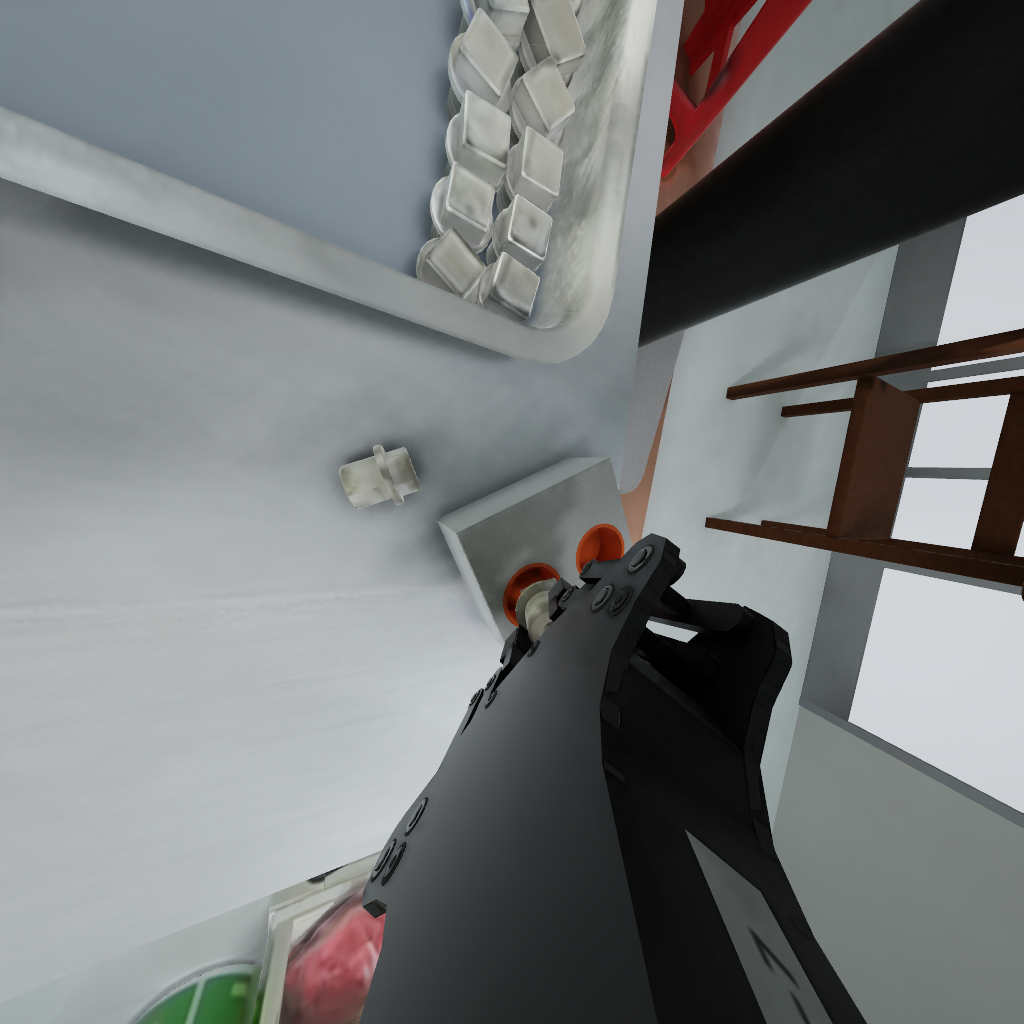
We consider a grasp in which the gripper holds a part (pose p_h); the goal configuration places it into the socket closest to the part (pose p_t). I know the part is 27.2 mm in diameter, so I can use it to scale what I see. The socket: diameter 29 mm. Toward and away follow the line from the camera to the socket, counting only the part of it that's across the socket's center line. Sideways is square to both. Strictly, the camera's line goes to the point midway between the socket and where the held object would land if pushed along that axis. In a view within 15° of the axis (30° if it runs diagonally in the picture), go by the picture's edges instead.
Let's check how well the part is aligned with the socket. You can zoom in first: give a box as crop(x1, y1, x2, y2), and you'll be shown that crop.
crop(470, 520, 600, 650)
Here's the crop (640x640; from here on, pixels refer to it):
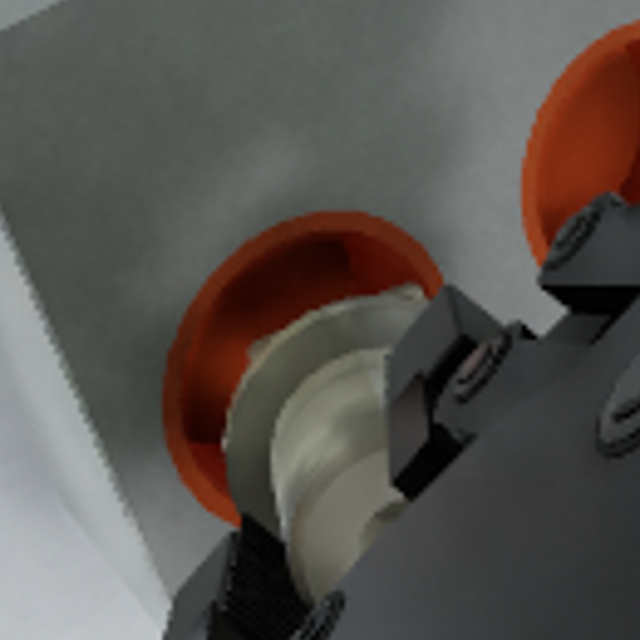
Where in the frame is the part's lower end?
[361, 390]
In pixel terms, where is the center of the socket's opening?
[315, 374]
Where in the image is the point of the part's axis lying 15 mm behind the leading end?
[386, 464]
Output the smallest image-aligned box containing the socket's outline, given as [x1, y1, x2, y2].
[180, 230, 440, 516]
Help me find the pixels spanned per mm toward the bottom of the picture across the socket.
10.4
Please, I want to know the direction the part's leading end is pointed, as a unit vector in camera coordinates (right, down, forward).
[-0.05, -0.16, 0.99]
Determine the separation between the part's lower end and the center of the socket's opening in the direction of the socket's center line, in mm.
6.0
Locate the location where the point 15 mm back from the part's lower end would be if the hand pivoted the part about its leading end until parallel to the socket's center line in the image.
[450, 456]
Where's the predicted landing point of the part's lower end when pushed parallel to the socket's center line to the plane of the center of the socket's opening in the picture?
[329, 366]
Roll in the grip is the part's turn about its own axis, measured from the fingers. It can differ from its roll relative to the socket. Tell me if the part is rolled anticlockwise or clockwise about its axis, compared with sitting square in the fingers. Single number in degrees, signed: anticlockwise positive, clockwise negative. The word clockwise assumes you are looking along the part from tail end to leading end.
-30
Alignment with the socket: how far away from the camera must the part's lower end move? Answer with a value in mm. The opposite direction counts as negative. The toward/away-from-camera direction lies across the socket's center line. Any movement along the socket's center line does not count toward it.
-0.8
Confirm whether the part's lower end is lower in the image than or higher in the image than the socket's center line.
higher
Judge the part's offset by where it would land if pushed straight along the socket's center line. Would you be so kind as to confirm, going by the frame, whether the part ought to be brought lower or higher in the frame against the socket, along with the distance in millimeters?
Lower, 1.3 mm
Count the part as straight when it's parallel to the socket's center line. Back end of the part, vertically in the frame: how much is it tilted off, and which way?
15°, down
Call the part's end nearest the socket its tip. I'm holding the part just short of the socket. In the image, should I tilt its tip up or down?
Down
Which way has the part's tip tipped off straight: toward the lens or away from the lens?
Away from the lens, by 17°.
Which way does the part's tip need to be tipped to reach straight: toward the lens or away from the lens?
Toward the lens, by 17°.
